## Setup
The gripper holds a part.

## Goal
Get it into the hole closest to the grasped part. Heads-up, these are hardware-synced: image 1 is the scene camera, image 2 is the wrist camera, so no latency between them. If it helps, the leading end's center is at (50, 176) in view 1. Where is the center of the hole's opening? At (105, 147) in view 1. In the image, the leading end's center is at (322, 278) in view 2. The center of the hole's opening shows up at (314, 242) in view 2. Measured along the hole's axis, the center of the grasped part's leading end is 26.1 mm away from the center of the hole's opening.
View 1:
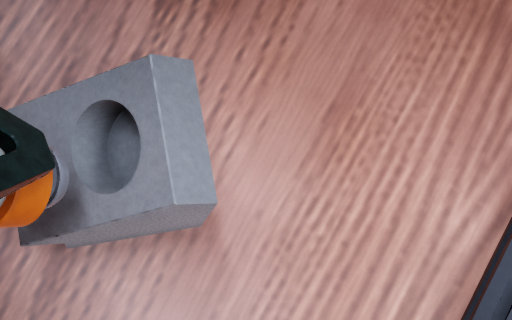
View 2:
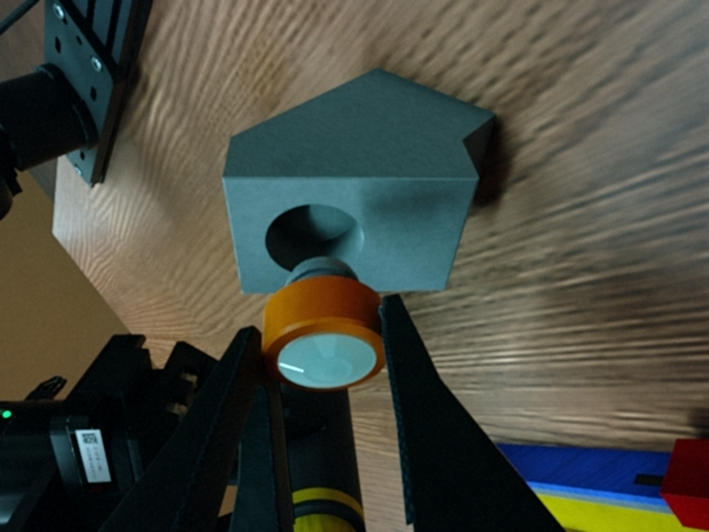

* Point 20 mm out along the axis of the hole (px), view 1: (63, 145)
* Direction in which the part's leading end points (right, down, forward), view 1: [0.59, 0.02, 0.81]
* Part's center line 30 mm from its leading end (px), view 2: (328, 370)
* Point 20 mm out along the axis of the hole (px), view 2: (316, 286)
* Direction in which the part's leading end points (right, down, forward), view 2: [-0.09, -0.72, 0.69]
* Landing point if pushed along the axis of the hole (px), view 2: (320, 219)
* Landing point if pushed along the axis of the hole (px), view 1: (106, 176)

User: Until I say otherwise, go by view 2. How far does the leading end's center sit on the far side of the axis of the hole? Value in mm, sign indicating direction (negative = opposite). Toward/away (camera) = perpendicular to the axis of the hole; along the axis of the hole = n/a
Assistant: -10

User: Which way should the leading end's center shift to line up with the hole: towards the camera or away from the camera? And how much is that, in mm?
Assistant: Away, 10 mm

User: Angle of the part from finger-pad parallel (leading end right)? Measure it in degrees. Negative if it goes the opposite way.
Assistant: 0.1

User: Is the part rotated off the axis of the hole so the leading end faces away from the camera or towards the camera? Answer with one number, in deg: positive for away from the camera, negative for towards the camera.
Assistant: -0.5

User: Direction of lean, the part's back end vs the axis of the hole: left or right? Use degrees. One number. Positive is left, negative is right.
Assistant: -0.5

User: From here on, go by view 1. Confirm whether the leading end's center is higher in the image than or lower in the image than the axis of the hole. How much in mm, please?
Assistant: Lower, 10 mm
